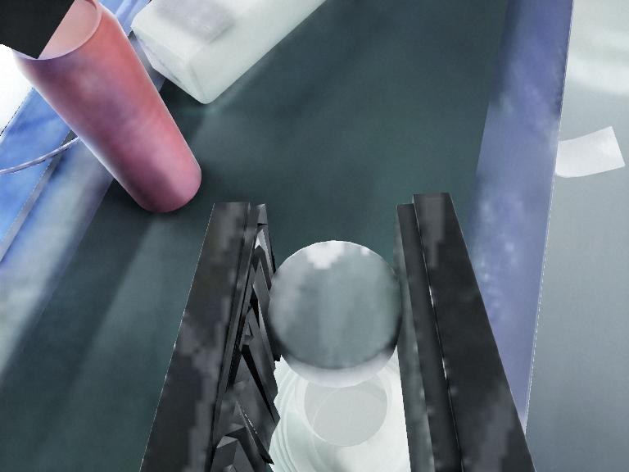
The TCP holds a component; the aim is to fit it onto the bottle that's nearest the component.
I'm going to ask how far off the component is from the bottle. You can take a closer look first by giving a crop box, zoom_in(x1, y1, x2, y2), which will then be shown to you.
zoom_in(140, 132, 480, 472)
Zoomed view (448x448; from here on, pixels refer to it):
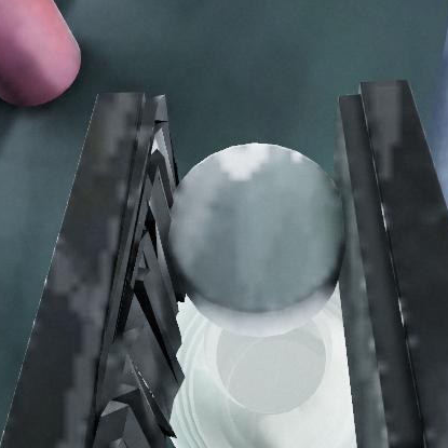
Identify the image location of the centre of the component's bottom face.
(259, 255)
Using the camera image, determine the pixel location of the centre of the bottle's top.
(267, 342)
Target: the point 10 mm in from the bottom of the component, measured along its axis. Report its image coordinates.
(256, 230)
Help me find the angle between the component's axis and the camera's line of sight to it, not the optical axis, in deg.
20 deg
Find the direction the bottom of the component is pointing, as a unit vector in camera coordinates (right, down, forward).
[0.08, 0.51, 0.86]
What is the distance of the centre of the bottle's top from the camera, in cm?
11.3 cm
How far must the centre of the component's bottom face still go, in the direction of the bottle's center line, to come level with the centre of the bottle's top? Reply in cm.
Can't tell exactly from nearly end-on: about 1.5 to 2.7 cm. A look from the side would help.
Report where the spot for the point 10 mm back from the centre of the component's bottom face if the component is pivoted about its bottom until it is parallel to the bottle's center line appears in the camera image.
(256, 238)
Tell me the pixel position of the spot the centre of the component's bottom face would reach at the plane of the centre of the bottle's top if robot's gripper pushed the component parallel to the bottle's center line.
(263, 278)
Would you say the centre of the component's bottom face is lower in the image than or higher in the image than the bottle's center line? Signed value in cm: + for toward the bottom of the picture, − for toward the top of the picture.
-1.1
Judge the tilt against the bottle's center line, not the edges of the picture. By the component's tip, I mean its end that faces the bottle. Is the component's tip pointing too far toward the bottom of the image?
Yes
